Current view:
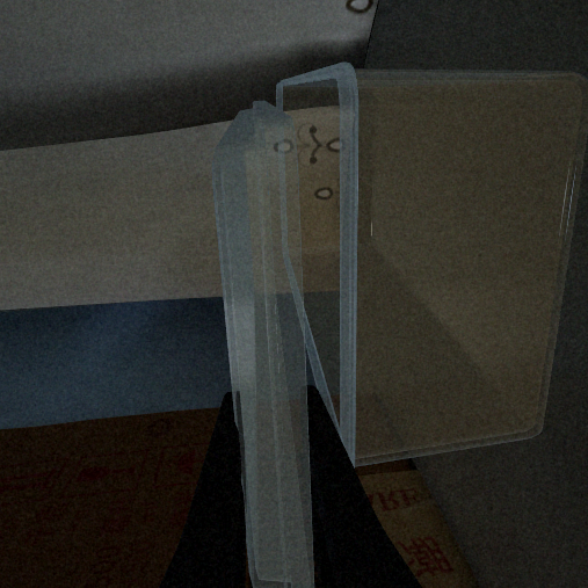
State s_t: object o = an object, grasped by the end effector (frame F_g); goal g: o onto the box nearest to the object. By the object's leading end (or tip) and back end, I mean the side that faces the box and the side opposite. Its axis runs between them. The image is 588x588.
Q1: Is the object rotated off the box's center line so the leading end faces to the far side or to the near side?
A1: Near side
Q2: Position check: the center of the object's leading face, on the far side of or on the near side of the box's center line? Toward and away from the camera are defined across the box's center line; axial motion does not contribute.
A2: Near side
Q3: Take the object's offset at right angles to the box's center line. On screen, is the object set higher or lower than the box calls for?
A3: lower
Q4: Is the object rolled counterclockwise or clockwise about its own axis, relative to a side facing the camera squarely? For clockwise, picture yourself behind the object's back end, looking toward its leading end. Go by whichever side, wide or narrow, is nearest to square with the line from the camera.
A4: Clockwise
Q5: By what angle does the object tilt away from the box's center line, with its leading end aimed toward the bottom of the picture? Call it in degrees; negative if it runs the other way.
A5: 0
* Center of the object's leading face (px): [279, 255]
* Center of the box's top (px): [296, 210]
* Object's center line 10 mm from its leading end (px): [252, 257]
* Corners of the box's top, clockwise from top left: [275, 82], [342, 64], [342, 486], [282, 255]
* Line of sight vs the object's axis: 88°
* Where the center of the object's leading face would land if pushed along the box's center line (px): [304, 253]
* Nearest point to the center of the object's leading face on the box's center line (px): [274, 211]
